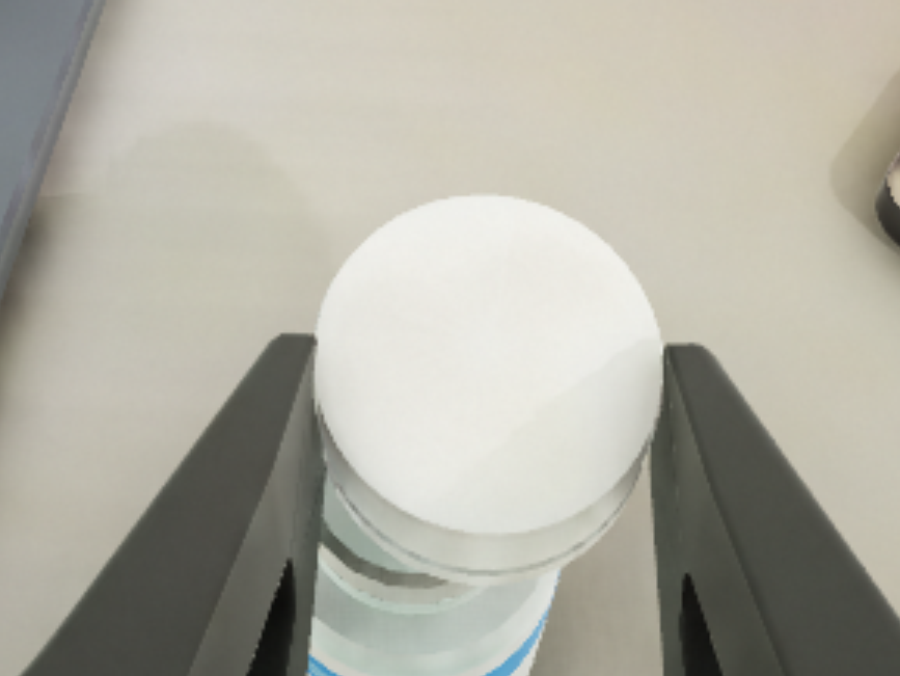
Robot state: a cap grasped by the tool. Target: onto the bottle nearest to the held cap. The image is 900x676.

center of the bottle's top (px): (416, 460)
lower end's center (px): (481, 404)
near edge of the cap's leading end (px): (471, 584)

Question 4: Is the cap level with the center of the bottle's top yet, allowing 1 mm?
no
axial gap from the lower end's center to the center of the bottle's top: 7.9 mm
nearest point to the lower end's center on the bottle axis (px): (418, 417)
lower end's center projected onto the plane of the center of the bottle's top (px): (476, 447)

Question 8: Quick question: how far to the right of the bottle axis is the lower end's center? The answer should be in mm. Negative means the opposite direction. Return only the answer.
5.2

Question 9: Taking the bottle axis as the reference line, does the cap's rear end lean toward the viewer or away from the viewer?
toward

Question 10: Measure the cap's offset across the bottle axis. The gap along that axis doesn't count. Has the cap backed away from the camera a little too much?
Yes

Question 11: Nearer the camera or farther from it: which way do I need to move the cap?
Nearer the camera.
